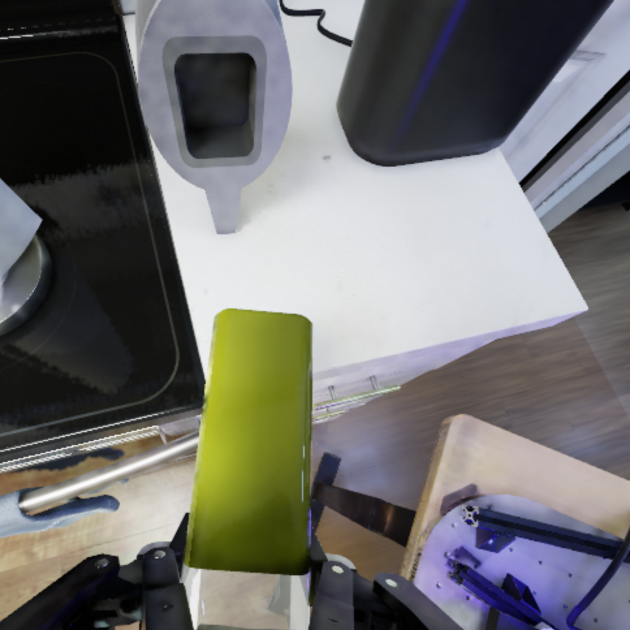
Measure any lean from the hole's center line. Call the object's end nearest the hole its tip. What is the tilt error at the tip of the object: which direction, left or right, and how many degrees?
Right, 10.8°
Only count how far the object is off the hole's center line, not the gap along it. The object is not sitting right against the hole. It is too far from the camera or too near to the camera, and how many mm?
Too near to the camera, by 3.2 mm.
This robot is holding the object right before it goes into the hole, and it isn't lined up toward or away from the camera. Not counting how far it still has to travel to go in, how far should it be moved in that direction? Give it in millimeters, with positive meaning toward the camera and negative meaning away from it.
-3.2 mm
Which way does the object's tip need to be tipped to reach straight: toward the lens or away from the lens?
Toward the lens, by 3.8°.
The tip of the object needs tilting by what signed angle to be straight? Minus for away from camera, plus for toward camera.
+3.8°
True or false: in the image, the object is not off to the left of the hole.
True
